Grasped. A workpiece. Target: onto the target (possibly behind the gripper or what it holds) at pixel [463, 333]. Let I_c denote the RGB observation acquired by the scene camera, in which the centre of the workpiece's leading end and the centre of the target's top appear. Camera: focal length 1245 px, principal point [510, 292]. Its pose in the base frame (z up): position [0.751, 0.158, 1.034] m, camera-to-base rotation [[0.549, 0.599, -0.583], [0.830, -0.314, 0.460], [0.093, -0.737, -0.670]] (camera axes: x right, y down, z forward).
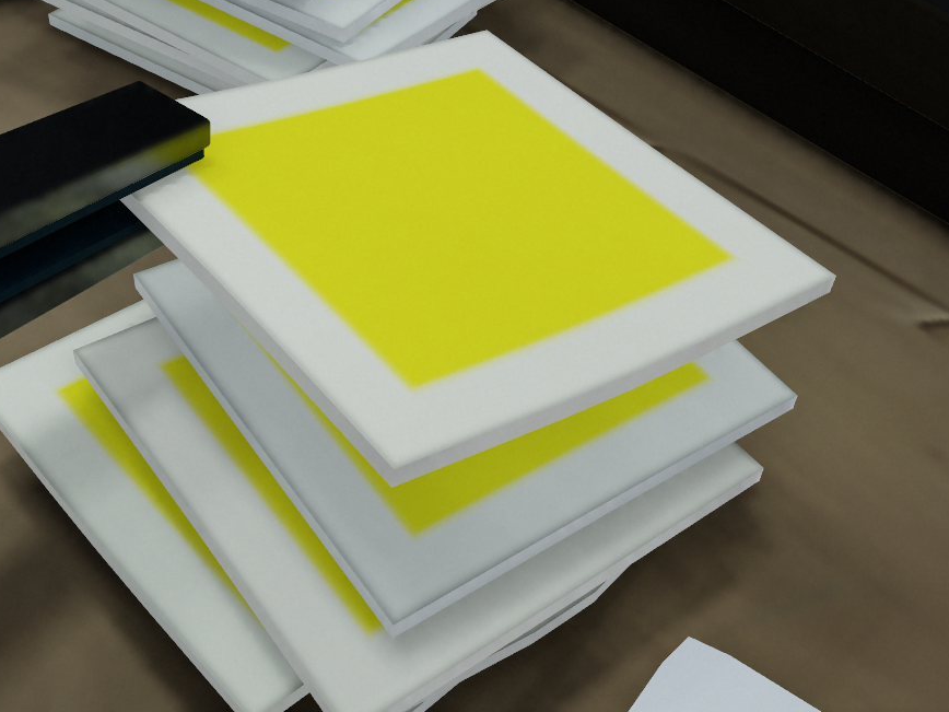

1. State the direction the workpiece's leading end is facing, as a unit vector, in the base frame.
[0.02, -0.08, -1.00]
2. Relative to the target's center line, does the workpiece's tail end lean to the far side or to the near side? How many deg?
4° to the far side
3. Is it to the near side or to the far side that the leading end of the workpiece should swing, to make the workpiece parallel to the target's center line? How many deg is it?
4° to the far side
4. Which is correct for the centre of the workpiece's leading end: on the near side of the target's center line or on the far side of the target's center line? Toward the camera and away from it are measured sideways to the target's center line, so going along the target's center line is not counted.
Near side
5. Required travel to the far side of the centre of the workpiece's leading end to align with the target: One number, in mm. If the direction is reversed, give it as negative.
2
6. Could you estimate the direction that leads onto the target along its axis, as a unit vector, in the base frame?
[0.00, 0.00, -1.00]
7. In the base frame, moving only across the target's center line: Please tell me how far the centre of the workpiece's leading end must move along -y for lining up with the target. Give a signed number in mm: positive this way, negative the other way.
-6
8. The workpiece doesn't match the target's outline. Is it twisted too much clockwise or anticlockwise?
anticlockwise
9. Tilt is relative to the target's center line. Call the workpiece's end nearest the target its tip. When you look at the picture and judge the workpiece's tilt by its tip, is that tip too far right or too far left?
The tip is too far left.
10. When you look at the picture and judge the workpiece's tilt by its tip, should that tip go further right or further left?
The tip should go further right.
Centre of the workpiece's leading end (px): [443, 216]
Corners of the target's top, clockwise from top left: [131, 274], [510, 139], [804, 393], [391, 626]
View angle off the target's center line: 46°
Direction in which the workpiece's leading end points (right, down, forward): [-0.15, 0.77, 0.62]
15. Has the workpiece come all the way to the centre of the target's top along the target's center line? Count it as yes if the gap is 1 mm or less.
No
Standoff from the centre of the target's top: 33 mm
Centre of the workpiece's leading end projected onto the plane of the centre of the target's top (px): [434, 336]
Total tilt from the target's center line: 5°
